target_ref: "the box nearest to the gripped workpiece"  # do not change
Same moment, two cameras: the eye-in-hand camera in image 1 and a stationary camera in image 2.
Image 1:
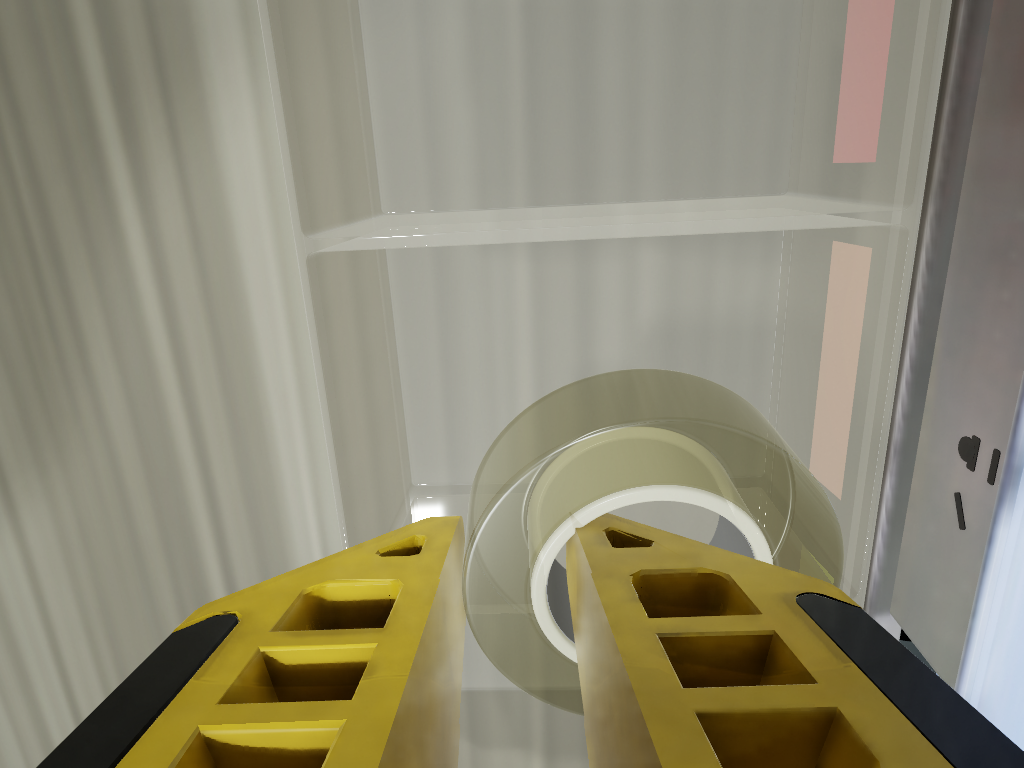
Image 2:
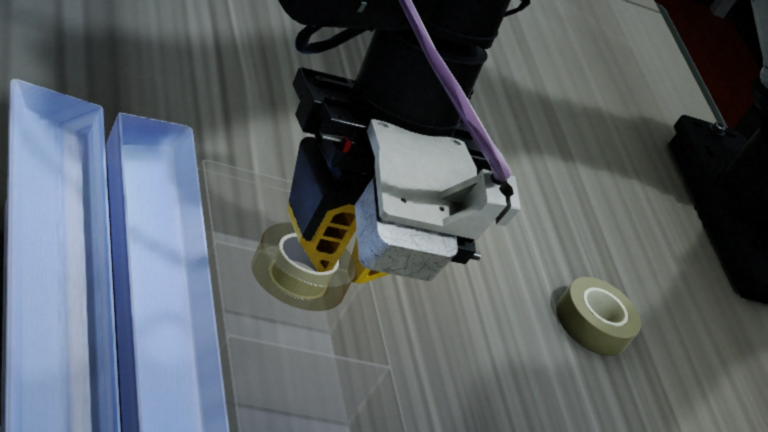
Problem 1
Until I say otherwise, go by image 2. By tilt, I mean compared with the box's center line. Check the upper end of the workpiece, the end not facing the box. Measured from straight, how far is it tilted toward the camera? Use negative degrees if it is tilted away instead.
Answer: -3.3°
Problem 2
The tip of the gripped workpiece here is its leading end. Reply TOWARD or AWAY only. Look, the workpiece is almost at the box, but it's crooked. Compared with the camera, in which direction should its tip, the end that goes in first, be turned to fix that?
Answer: AWAY
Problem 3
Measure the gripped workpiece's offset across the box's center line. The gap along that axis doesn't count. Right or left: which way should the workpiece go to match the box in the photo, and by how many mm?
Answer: Right, 9 mm
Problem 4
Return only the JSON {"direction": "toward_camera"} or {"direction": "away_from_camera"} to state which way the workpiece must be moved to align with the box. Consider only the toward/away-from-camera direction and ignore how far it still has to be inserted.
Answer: {"direction": "toward_camera"}
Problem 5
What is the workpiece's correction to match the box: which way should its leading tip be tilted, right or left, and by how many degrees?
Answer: Left, 5.1 degrees
